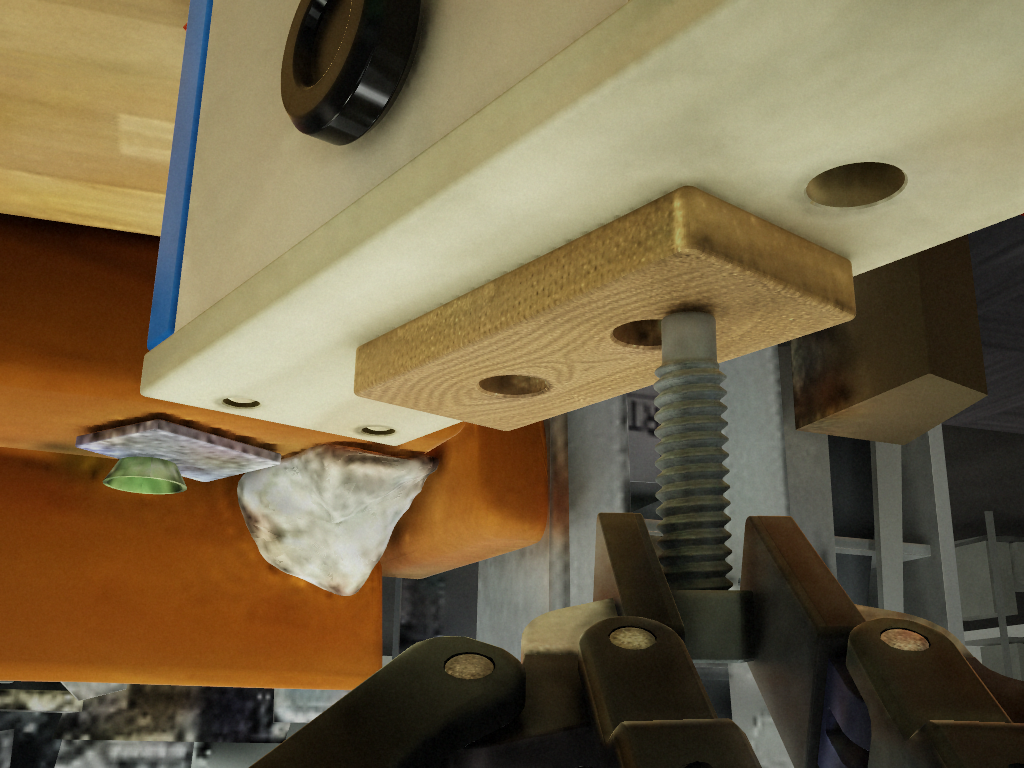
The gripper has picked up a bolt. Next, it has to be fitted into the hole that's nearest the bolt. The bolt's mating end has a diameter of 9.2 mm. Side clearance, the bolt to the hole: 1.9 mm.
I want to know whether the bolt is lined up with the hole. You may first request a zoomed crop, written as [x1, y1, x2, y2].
[550, 180, 900, 530]
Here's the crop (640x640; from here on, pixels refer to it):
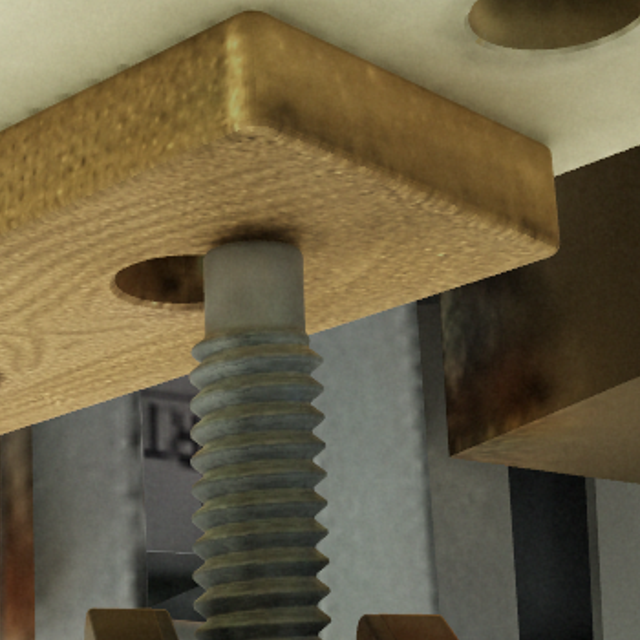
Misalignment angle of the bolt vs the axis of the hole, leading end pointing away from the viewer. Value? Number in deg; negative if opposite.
-7
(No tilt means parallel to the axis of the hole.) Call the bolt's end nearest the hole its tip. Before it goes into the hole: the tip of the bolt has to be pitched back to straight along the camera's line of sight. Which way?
Away from the lens
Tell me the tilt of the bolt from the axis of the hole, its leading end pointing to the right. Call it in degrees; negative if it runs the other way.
1
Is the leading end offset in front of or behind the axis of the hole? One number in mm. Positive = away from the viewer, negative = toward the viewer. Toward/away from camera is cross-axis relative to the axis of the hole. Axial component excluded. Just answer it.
-9.1
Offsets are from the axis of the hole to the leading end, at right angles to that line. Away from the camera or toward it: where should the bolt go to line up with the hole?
Away from it
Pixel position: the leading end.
(253, 250)
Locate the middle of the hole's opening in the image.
(187, 283)
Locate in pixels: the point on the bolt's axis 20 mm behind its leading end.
(258, 481)
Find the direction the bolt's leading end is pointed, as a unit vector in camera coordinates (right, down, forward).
[0.01, -0.98, 0.19]
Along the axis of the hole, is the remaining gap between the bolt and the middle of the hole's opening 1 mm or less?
Yes
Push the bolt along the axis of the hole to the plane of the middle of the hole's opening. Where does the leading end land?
(252, 242)
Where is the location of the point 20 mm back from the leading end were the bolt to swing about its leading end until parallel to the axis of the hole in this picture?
(262, 475)
